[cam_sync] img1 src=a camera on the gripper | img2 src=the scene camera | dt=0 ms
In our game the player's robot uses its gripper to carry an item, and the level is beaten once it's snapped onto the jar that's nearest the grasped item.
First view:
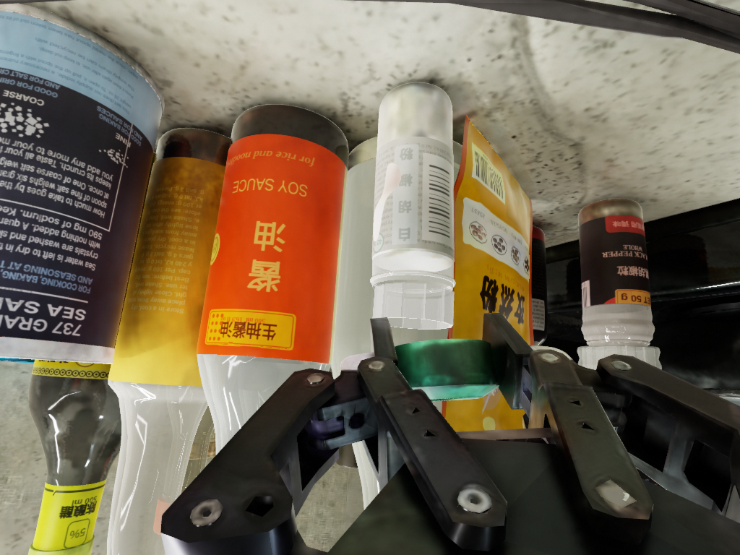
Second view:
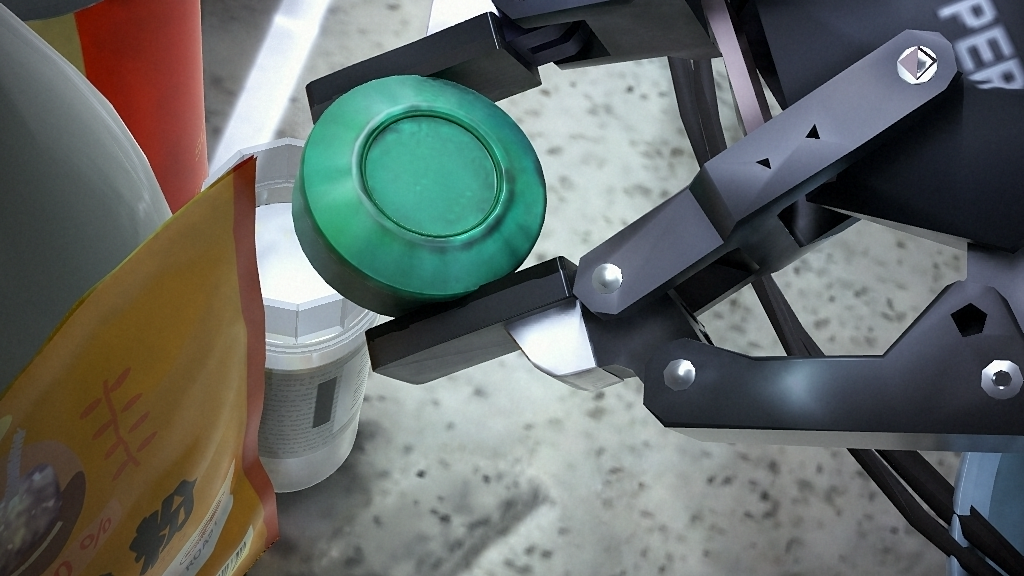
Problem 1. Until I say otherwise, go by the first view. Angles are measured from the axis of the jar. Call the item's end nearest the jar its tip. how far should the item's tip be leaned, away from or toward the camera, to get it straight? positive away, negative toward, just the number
-4°
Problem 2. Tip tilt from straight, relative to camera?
4° away from the camera.
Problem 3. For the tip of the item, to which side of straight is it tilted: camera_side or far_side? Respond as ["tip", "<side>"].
["tip", "far_side"]
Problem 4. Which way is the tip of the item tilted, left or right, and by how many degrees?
Left, 7 degrees
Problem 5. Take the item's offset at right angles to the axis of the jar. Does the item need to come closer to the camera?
No.
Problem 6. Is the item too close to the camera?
Yes.
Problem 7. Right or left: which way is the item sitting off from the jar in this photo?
right
